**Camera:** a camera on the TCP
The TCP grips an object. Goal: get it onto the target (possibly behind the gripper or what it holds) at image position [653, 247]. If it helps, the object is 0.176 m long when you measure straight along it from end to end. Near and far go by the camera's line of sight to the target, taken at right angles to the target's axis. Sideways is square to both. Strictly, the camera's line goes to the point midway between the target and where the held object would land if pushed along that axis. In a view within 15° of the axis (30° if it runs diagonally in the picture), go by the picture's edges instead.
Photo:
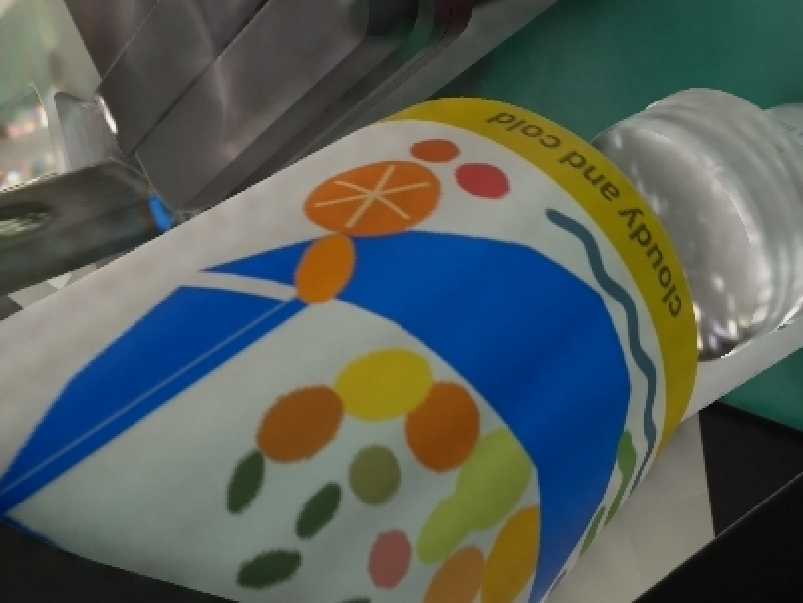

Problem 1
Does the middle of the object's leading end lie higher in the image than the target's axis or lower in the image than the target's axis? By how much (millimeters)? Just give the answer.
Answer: 4.7 mm higher

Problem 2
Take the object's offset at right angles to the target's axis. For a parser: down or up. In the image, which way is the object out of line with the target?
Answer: up

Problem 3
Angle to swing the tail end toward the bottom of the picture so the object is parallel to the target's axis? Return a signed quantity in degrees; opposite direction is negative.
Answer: -9

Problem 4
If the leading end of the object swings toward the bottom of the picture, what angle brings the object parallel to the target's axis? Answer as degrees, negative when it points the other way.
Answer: 9

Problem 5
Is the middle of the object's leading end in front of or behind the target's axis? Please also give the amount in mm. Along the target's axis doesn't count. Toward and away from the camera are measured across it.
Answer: 11.4 mm behind

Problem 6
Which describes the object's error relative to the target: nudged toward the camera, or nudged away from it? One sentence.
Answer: It's nudged away from the camera.

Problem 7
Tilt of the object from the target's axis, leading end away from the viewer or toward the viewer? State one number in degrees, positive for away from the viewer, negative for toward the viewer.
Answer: 12

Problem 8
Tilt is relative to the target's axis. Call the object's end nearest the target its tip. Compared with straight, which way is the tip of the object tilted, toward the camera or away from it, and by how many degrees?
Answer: Away from the camera, 12°

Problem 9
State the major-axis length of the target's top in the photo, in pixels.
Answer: 254

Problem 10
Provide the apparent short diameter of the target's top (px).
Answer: 164

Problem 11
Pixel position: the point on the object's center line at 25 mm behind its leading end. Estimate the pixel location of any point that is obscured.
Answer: (423, 362)

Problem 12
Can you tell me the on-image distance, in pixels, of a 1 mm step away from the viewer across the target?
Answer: 4.2

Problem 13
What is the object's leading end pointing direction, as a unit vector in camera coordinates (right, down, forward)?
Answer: [0.56, -0.35, 0.75]

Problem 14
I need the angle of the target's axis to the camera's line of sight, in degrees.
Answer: 49

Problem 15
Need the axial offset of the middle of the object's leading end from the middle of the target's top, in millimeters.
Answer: 17.3

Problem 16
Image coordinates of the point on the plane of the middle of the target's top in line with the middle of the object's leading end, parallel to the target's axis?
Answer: (598, 242)
